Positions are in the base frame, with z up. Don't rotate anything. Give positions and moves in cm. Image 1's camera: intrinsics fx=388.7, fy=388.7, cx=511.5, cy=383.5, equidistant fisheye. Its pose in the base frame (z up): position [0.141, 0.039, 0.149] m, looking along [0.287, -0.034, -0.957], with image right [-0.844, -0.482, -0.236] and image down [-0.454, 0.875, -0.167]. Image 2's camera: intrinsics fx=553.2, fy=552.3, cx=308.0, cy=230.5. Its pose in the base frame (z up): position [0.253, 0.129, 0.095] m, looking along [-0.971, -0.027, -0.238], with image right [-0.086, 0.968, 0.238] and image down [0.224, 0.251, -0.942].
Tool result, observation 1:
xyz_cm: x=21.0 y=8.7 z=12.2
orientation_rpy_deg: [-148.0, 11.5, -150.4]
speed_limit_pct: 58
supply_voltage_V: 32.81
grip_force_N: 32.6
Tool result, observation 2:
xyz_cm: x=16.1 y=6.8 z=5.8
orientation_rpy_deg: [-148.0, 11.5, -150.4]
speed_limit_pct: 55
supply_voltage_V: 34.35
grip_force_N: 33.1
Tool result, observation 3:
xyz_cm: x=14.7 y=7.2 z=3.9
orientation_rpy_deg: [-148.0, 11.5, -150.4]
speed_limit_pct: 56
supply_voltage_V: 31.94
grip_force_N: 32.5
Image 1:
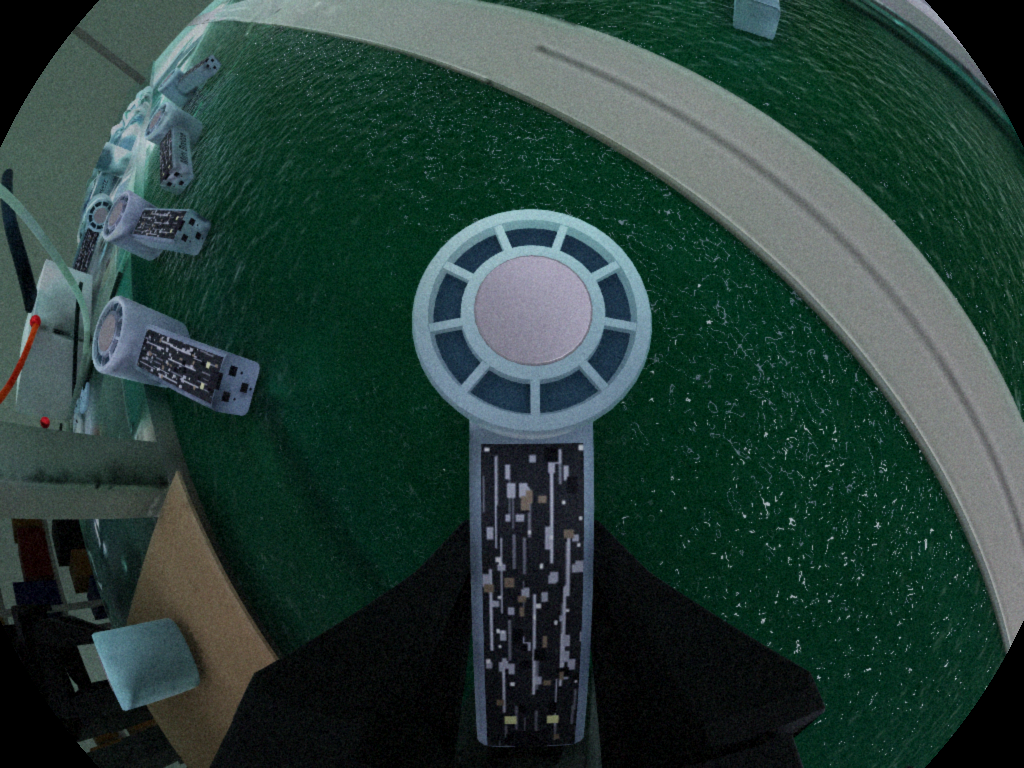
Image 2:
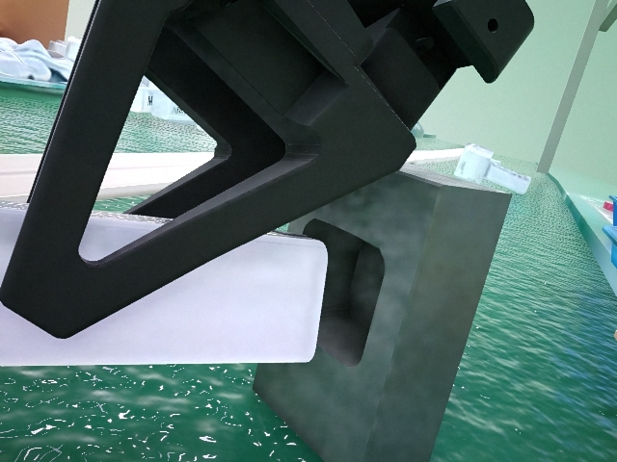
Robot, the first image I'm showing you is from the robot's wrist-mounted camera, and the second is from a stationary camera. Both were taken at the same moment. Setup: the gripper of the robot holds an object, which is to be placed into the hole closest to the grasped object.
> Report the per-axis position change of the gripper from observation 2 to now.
x=-1.4 y=0.4 z=-1.9
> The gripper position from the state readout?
x=14.7 y=7.2 z=3.9
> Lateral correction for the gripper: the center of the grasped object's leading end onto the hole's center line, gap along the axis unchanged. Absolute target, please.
x=15.1 y=7.6 z=4.2
